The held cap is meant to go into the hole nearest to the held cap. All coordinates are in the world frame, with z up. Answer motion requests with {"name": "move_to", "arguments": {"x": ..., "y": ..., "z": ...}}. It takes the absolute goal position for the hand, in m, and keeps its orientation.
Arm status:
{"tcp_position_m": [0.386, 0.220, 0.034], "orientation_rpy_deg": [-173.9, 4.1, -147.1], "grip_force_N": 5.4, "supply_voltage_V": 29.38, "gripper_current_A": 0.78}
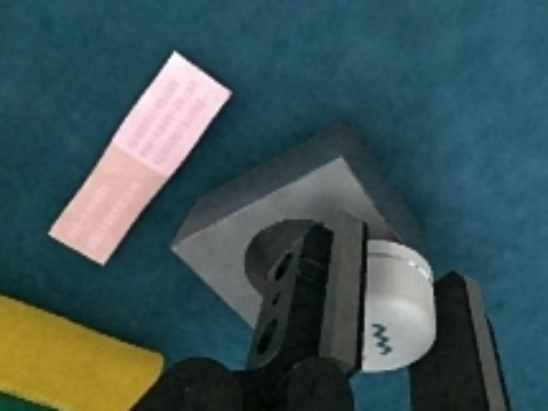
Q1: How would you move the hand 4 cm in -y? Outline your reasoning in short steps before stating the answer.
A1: Now at [0.386, 0.220, 0.034]
Move by [0.000, -0.040, 0.000]
x: 0.386 + 0.000 = 0.386
y: 0.220 - 0.040 = 0.180
z: 0.034 + 0.000 = 0.034
=> {"name": "move_to", "arguments": {"x": 0.386, "y": 0.180, "z": 0.034}}
